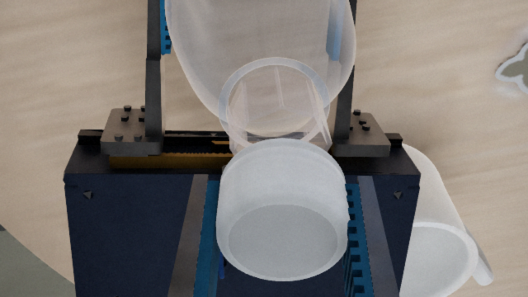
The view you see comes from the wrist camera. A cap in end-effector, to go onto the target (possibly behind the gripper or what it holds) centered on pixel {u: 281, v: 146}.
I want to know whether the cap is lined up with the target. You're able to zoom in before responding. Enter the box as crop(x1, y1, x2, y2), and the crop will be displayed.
crop(170, 60, 400, 290)
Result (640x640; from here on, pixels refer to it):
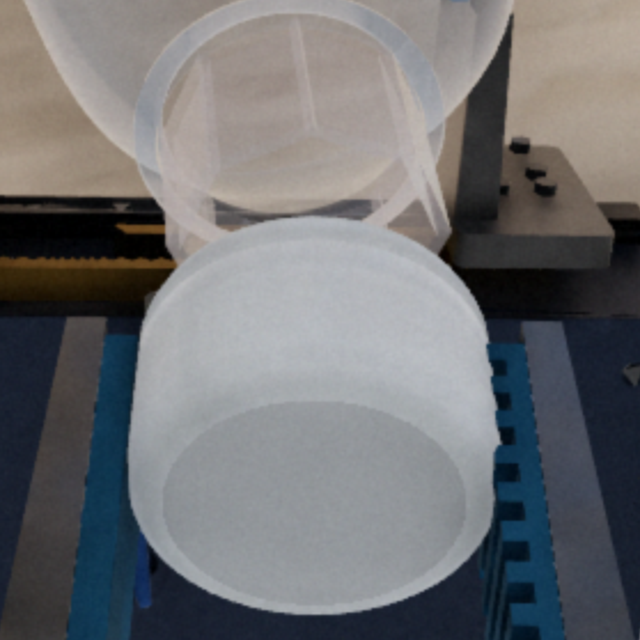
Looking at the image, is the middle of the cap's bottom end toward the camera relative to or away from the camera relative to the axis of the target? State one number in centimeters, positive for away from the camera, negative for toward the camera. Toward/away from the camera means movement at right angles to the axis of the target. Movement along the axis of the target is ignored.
0.58
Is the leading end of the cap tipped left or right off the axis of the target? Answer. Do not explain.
Right
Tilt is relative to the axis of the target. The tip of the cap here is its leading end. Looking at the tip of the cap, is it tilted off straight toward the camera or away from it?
Away
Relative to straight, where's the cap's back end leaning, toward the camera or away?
It's leaning toward the camera.
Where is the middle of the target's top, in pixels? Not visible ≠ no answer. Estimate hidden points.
(309, 240)
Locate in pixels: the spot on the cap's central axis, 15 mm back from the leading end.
(313, 451)
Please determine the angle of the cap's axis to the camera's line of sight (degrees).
43°
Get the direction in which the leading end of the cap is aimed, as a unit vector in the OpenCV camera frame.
[0.02, -0.63, 0.77]
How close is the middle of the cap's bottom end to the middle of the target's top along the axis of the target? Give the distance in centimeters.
0.74 cm
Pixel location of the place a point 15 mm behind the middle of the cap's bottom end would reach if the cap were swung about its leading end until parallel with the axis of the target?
(329, 452)
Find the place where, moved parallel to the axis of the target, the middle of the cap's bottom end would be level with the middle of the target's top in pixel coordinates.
(306, 285)
